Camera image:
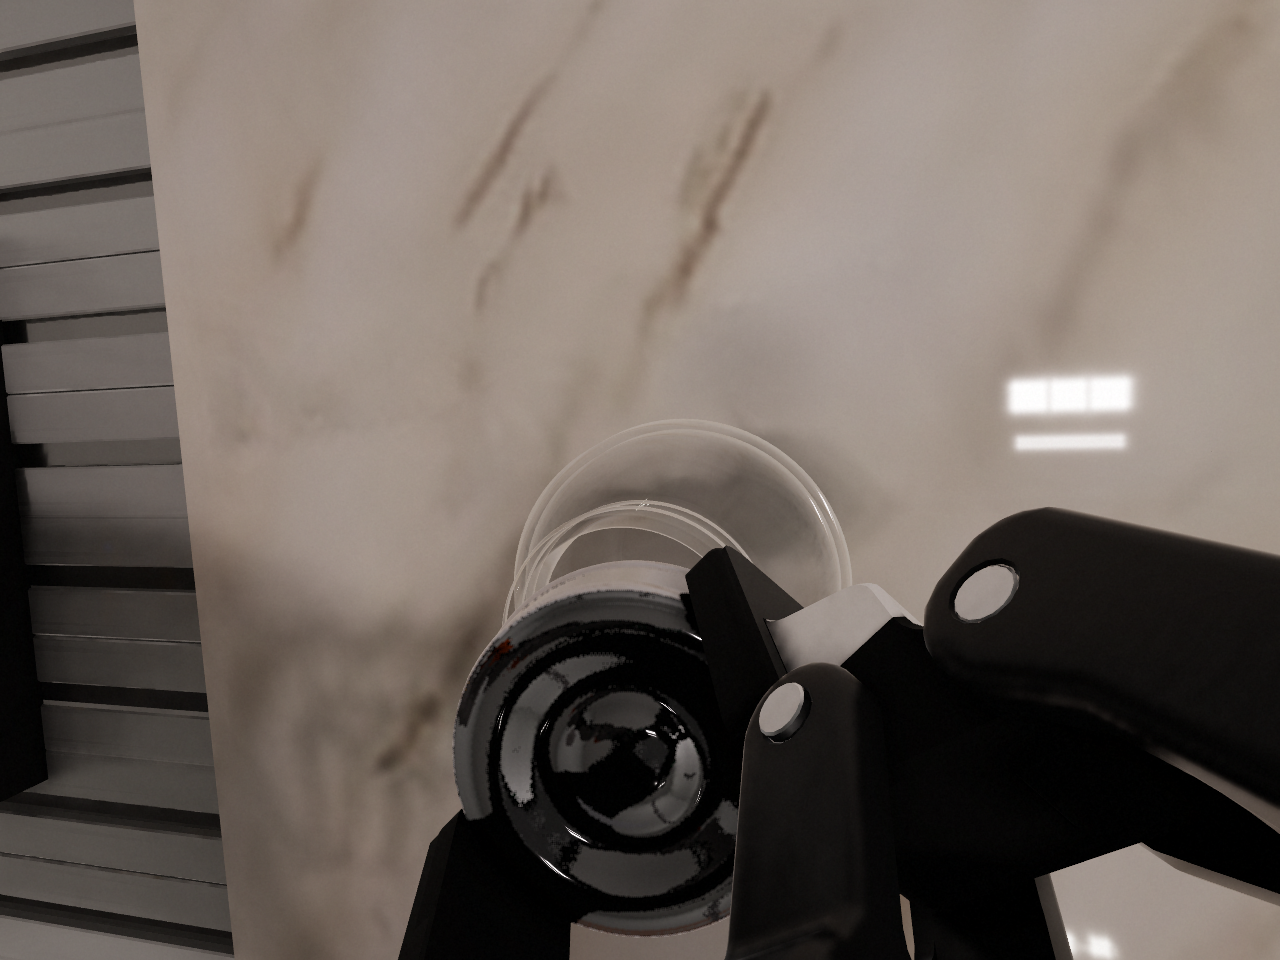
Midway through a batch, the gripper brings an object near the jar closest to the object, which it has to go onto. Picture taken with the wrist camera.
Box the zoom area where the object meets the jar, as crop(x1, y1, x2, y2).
crop(360, 260, 1000, 900)
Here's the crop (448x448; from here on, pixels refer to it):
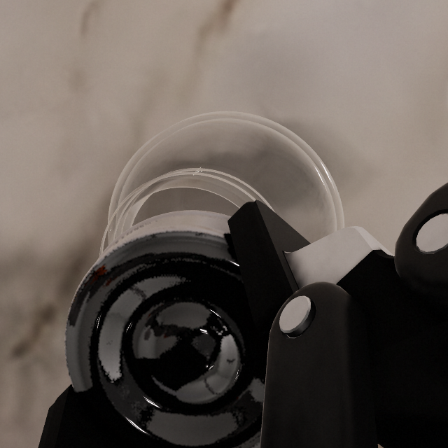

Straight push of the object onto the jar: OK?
Not yet. Tilt the object's rear end 6.4° left, pivoting on its leading end. Shift the object 6.2 mm left and 7.2 mm up in the image. Then slide it straight on.

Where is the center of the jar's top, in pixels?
(185, 272)

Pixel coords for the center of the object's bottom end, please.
(196, 326)

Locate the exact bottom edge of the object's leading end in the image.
(196, 438)

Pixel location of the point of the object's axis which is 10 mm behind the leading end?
(189, 347)

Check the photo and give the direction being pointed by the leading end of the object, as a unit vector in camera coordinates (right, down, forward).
[0.14, -0.11, 0.98]

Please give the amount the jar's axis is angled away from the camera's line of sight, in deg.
24.1°

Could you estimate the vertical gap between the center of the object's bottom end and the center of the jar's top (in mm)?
13.9 mm

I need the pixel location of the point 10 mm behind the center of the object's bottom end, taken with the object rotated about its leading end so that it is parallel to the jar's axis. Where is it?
(183, 346)

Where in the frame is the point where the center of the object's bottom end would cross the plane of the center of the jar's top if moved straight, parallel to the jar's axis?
(210, 303)
